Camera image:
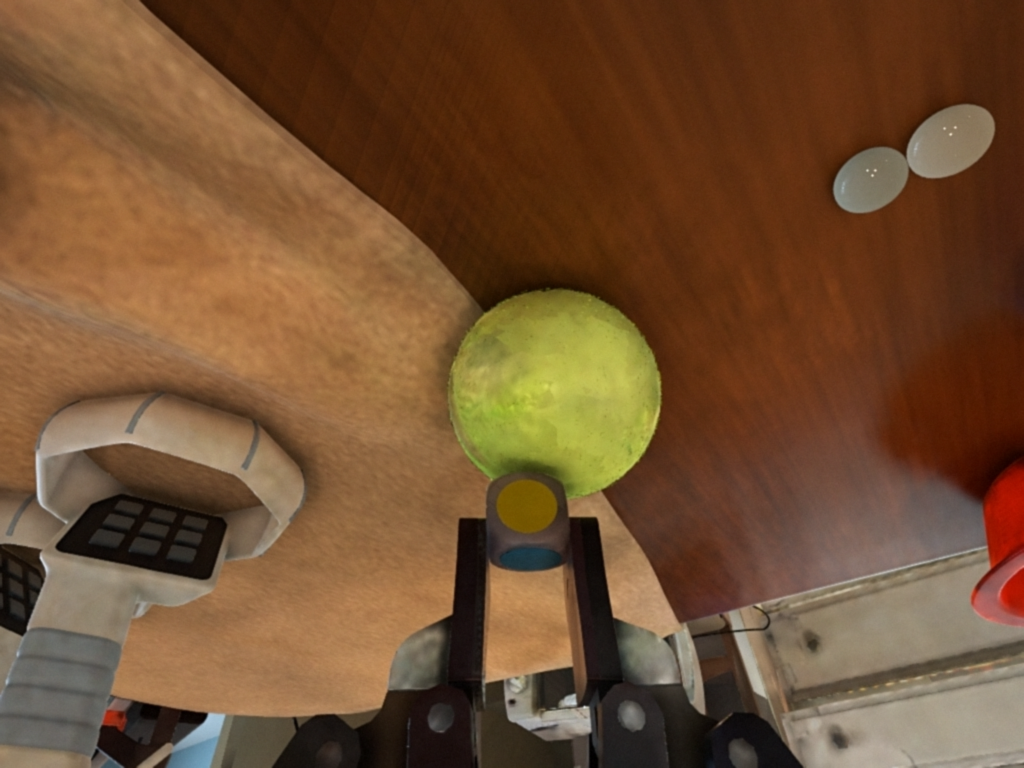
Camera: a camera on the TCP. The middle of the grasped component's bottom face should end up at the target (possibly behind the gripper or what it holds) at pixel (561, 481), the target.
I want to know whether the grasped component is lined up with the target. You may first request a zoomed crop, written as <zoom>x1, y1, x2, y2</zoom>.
<zoom>420, 370, 640, 590</zoom>
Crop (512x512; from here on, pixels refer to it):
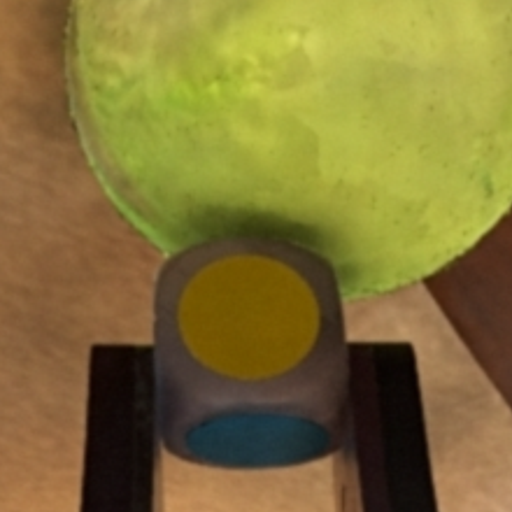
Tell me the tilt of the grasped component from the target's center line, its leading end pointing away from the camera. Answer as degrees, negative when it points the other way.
-5
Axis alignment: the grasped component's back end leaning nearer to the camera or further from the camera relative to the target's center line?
further
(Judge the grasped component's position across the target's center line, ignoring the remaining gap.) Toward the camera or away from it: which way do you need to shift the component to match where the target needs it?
Away
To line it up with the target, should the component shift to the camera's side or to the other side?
the other side
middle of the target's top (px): [328, 260]
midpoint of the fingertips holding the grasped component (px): [250, 385]
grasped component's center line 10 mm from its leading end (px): [247, 358]
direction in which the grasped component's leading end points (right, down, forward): [-0.02, -0.77, 0.63]
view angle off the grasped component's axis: 61 deg
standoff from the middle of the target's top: 2.7 mm
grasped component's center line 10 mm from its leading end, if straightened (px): [248, 354]
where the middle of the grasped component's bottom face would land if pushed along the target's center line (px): [243, 256]
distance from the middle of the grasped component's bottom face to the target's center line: 10.0 mm
